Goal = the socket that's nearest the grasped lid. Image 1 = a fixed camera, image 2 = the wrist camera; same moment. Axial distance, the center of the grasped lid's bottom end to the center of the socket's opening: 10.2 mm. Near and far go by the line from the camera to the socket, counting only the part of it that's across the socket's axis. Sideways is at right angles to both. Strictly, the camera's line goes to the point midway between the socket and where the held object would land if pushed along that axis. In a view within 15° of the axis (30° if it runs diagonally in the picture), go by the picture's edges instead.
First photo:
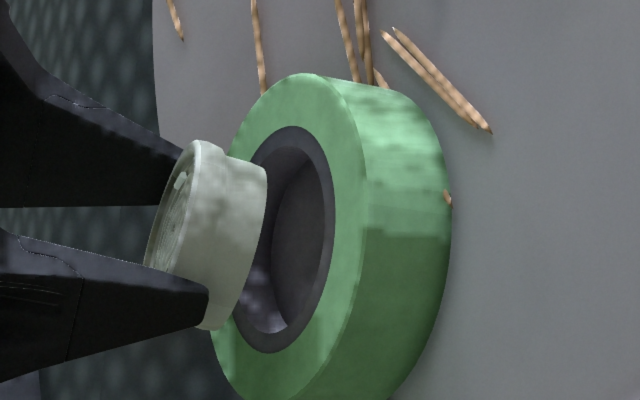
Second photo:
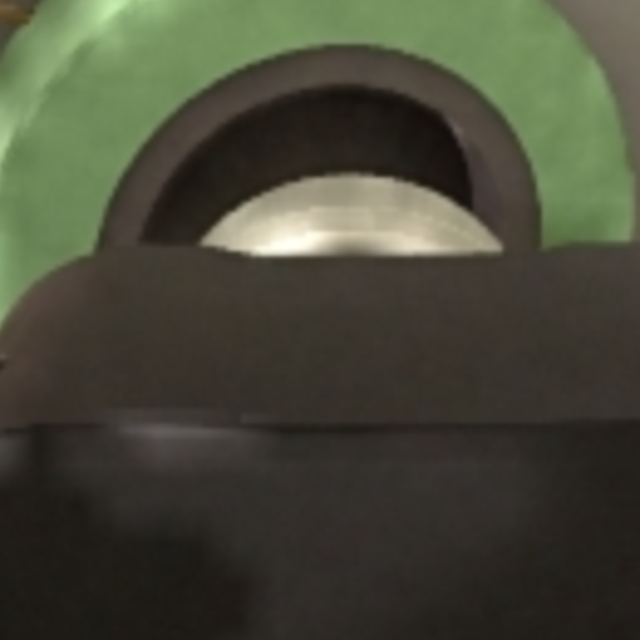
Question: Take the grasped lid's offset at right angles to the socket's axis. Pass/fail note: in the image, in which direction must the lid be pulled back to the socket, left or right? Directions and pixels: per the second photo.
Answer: Right
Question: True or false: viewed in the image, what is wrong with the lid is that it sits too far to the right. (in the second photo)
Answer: False
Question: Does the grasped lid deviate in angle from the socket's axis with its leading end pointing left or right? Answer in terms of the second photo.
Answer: right
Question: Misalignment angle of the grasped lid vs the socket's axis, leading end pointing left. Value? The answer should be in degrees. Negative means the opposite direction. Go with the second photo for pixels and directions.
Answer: -15
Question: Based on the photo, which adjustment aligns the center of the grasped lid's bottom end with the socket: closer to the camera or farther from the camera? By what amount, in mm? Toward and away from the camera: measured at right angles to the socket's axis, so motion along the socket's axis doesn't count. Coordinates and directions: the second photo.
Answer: closer, 4.5 mm
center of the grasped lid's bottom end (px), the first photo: (236, 248)
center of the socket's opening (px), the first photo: (277, 238)
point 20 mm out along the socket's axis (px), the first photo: (211, 230)
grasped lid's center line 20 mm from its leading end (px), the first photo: (166, 228)
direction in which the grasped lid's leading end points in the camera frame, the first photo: [0.92, 0.28, 0.25]
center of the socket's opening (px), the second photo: (325, 268)
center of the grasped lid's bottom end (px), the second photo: (348, 337)
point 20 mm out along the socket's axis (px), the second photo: (373, 335)
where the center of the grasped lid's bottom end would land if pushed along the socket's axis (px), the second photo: (325, 303)
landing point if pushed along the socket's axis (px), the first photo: (269, 252)
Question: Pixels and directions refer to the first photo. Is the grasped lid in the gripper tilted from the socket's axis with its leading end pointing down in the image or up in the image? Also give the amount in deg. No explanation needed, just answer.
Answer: down, 9°
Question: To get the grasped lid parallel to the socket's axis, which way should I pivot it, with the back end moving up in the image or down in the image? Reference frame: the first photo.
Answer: down
